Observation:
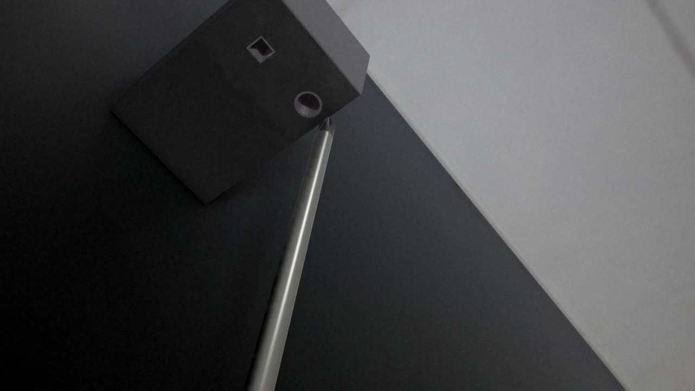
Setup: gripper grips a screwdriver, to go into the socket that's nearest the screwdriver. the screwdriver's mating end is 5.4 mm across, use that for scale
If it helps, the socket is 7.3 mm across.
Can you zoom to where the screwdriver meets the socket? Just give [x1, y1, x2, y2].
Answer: [280, 70, 380, 170]
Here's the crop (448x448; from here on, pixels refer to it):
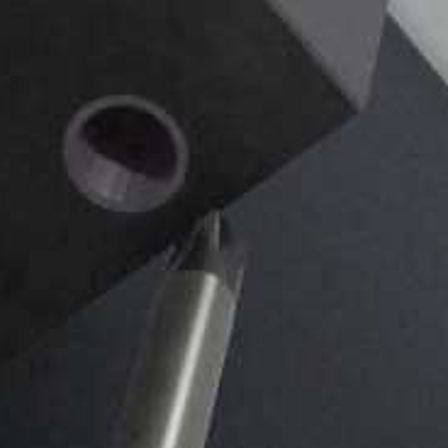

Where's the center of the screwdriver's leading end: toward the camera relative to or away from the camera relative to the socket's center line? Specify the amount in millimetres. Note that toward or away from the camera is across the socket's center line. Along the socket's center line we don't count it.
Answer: 2 mm away

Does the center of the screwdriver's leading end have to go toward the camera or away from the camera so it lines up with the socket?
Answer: Toward

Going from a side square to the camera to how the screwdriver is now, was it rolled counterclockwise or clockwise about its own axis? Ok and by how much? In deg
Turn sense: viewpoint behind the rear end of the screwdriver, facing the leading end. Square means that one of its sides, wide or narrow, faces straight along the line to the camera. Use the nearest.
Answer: 29 degrees clockwise

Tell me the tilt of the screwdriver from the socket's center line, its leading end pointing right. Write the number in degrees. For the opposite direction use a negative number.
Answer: -1

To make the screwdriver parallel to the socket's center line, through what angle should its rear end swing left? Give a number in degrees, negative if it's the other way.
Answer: 1

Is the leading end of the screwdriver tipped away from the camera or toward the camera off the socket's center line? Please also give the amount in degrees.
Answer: 1 degree toward

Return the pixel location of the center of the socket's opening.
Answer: (125, 154)

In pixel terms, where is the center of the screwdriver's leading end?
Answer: (217, 218)

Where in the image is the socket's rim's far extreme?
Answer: (110, 199)

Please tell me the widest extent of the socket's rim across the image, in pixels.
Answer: 105

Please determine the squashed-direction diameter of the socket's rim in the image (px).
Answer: 95

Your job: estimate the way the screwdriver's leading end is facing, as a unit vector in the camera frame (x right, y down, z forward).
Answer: [0.09, -0.54, 0.84]

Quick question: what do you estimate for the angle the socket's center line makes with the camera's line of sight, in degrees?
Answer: 26

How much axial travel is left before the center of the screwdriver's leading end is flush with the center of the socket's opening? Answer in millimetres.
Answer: 2 mm

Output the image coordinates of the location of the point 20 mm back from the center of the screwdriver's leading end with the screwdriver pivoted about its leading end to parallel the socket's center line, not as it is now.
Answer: (177, 350)

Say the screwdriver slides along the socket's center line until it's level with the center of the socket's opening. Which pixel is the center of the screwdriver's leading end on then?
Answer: (219, 208)
